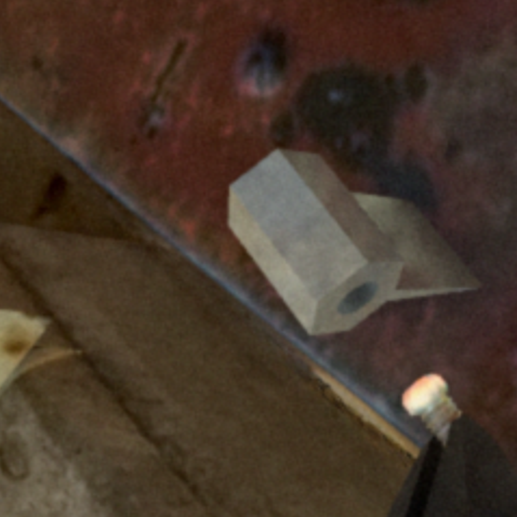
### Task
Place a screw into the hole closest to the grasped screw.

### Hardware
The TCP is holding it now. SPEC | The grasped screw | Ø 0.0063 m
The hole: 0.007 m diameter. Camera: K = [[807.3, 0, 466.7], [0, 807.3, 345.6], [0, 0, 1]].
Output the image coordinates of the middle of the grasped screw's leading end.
[416, 383]
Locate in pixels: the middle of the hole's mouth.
[358, 298]
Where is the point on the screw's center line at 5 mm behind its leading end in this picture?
[438, 412]
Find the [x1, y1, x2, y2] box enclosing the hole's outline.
[337, 281, 378, 315]
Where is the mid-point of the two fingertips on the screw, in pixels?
[452, 420]
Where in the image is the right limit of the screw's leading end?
[434, 369]
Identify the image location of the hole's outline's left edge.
[338, 313]
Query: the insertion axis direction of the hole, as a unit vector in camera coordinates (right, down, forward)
[-0.60, -0.75, 0.28]
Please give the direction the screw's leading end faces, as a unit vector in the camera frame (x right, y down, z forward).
[-0.62, -0.77, 0.17]
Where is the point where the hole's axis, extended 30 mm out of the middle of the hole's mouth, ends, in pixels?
[483, 460]
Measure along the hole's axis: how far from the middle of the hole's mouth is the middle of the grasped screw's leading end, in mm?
16.5 mm
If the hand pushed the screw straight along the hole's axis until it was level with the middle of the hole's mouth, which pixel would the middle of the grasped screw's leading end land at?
[348, 295]
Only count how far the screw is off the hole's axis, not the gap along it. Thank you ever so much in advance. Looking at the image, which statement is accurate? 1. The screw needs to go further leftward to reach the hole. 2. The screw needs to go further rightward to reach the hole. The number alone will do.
2
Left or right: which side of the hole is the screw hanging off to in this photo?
left
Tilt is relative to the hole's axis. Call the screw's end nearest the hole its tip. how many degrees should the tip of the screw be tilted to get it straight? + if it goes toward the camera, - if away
-6.6°
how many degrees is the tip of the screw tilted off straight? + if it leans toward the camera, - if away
+6.6°
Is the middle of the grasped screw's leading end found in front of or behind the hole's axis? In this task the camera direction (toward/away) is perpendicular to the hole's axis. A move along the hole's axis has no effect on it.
In front
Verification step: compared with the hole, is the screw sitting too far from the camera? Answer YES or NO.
NO
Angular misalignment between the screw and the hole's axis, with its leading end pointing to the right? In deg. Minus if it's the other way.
-0.5
